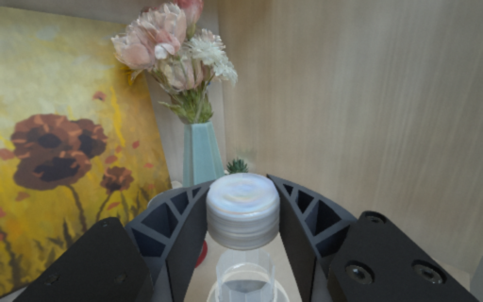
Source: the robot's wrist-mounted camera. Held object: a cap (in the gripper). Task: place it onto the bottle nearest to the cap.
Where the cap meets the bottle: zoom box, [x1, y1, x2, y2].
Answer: [160, 142, 320, 302]
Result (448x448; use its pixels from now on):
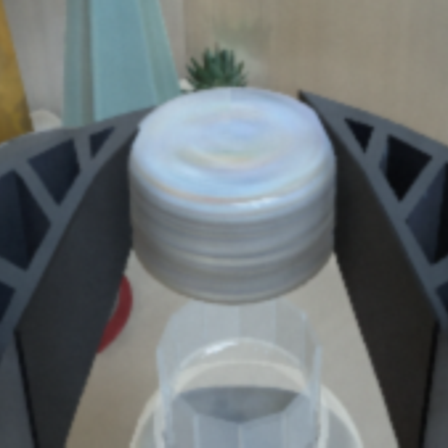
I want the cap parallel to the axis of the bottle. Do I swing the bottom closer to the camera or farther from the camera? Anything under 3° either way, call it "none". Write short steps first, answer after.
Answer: If it were straight, the cap would be seen about 52° from end-on
It's seen about 48° from end-on
Its top leans 52 - 48 = 4° closer to the camera, so its bottom points farther from the camera
Final answer: closer
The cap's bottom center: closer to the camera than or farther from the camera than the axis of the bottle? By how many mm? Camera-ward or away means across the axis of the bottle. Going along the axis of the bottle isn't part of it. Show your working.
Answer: Bottom at (233, 221), bottle at (238, 347)
Gap along the axis ≈ 30.7 mm
Pushed straight on, it lands at (238, 337)
Its miss has a component of 10.6 px farther from the camera
Scale that way ≈ 3.97 px/mm
Offset = 10.6 / 3.97 = 2.7 mm
Final answer: farther, 2.7 mm
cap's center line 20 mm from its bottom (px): (231, 137)
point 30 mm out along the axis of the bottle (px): (234, 232)
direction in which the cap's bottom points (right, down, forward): [0.02, 0.92, 0.39]
